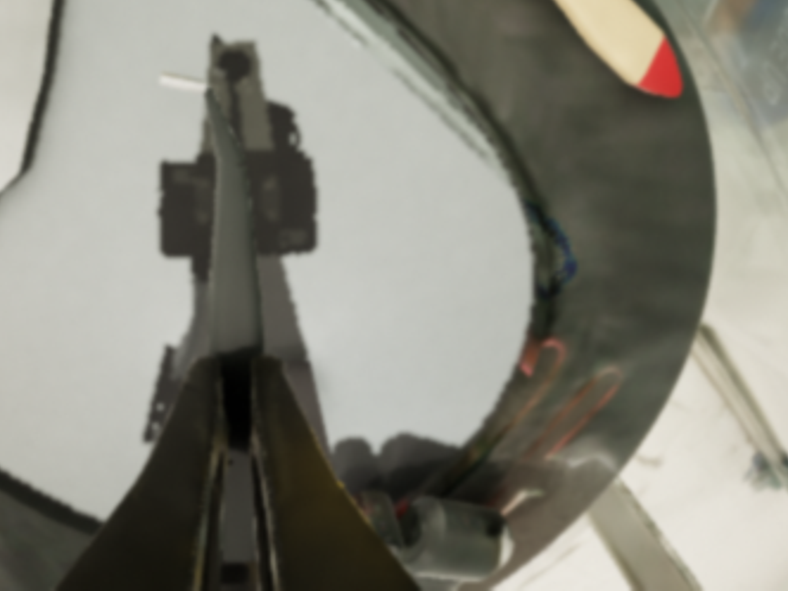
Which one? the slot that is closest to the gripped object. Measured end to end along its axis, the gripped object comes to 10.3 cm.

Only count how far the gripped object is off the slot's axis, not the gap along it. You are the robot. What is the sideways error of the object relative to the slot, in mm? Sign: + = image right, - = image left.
+4 mm
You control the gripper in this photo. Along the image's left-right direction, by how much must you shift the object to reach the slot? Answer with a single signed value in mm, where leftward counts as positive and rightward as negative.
+4 mm
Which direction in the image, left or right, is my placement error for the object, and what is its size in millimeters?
Right, 4 mm
